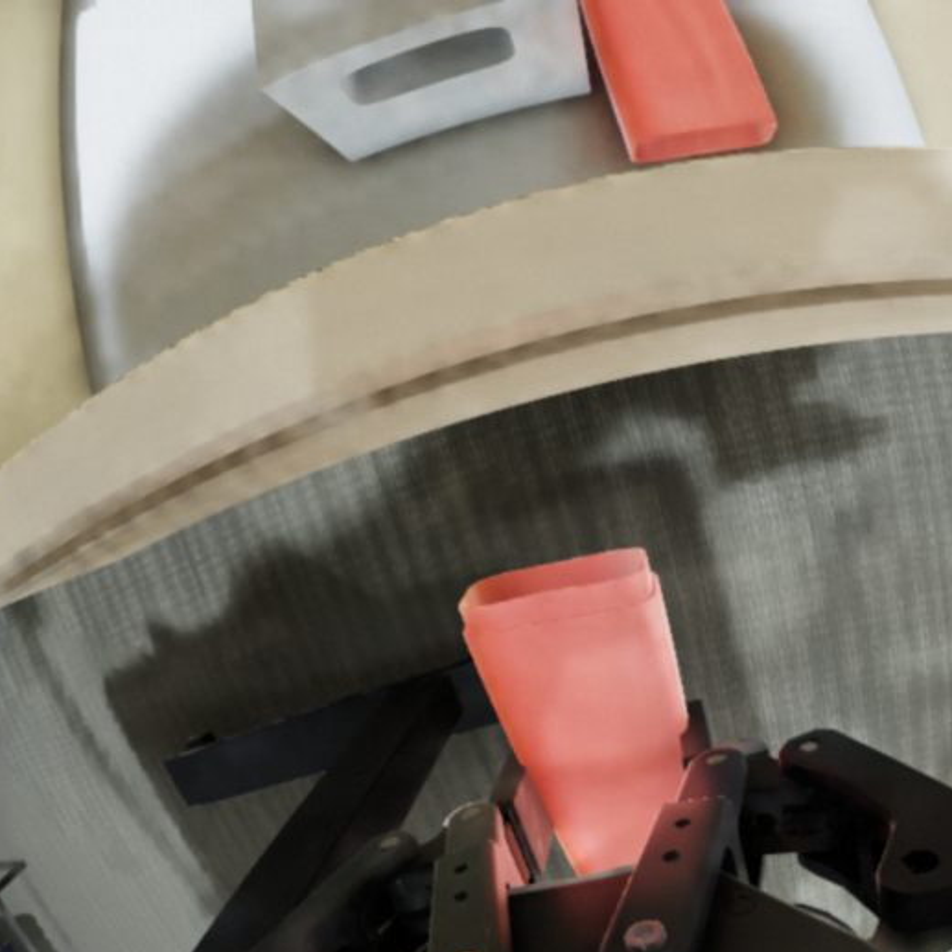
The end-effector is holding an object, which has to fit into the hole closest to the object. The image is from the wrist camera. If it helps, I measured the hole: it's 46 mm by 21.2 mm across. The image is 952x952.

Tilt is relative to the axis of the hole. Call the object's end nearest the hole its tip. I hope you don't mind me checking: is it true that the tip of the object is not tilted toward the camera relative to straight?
No
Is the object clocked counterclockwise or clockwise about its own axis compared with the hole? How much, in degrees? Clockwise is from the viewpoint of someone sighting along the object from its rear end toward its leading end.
counterclockwise, 4.9 degrees
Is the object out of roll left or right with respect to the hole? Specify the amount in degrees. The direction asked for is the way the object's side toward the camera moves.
left, 4.9 degrees
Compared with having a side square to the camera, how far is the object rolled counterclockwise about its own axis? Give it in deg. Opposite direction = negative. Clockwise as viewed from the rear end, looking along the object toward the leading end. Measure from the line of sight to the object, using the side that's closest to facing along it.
15.8
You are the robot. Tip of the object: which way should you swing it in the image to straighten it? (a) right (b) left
a
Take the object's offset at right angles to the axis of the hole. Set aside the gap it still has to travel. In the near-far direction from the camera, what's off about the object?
It's too near the camera.
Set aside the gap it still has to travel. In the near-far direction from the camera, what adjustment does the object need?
Move it farther from the camera.
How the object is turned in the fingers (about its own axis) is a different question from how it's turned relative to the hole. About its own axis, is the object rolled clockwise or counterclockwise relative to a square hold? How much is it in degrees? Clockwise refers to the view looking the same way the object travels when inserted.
counterclockwise, 6.4 degrees
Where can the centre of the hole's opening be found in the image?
(427, 65)
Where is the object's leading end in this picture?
(550, 576)
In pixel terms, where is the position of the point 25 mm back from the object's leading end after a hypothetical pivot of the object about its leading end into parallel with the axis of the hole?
(576, 681)
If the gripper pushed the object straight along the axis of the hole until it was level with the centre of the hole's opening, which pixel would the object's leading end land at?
(422, 14)
